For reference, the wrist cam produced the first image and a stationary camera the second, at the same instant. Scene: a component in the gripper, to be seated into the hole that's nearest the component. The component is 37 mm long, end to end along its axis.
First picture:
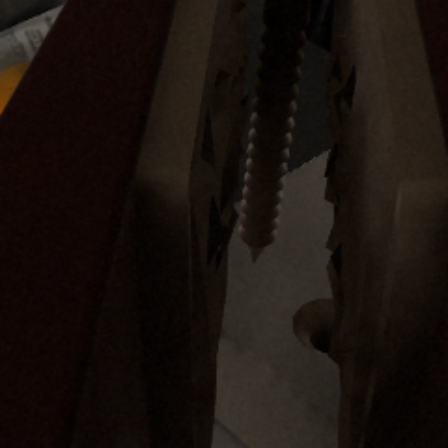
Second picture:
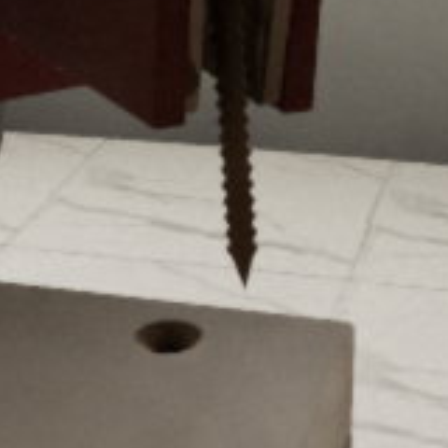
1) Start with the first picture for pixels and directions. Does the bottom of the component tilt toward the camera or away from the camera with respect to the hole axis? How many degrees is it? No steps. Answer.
7 degrees away
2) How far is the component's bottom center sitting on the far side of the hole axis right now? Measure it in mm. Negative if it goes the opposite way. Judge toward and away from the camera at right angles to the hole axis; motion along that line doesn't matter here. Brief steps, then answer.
The first picture: bottom at (253, 263), hole at (331, 326)
The second picture: bottom at (245, 289), hole at (168, 336)
Let g be the gap along the axis, d the offset away from the first picture's camera, and s the offset to the right in the first picture
s ≈ -8.5 mm
In the first picture it looks 4.4 mm out along the axis: 0.66 g + 0.75 d + 0.05 s = 4.4
In the second picture it looks 4.8 mm out along the axis: 0.88 g - 0.46 d - 0.15 s = 4.8
Solving: g = 5.0 mm, d = 2.0 mm
Final answer: +2.0
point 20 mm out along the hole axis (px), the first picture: (364, 174)
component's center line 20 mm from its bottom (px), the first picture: (273, 115)
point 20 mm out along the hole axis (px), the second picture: (161, 169)
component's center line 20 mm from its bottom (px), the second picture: (232, 113)
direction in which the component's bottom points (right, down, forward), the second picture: [0.08, 0.93, 0.35]
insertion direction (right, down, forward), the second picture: [0.04, 0.89, 0.45]
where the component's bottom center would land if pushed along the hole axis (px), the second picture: (245, 330)
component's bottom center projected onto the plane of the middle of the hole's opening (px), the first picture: (249, 298)
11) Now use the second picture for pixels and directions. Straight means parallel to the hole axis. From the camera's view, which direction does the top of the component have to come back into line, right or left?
Right
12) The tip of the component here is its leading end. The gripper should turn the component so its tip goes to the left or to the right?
So the tip goes to the left.
